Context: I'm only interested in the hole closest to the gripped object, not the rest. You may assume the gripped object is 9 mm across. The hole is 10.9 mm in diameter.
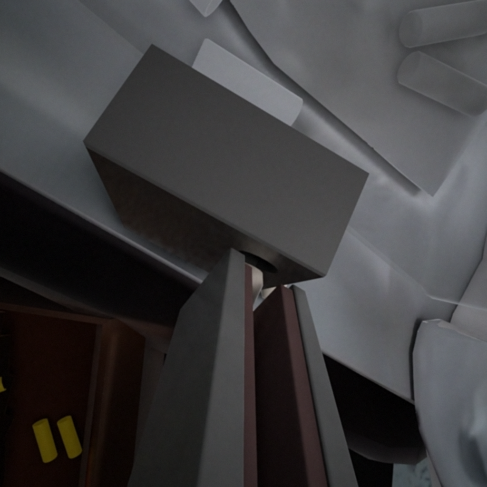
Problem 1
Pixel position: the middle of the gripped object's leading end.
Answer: (250, 266)

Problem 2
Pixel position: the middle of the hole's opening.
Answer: (256, 262)

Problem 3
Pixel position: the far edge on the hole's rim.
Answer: (254, 266)

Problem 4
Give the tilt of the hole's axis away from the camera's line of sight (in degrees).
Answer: 77°

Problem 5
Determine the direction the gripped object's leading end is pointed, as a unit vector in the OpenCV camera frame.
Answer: [0.43, -0.86, 0.27]

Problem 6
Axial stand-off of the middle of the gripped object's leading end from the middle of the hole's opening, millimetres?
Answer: 1.2 mm

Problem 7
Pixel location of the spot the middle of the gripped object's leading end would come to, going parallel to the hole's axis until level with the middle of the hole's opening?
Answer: (252, 261)

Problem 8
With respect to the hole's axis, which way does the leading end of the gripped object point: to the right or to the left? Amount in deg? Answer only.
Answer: Left, 1°

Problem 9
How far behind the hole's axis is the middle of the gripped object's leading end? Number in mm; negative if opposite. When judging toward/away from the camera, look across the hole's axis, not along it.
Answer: 1.5

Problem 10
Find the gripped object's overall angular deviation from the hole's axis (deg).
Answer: 1°
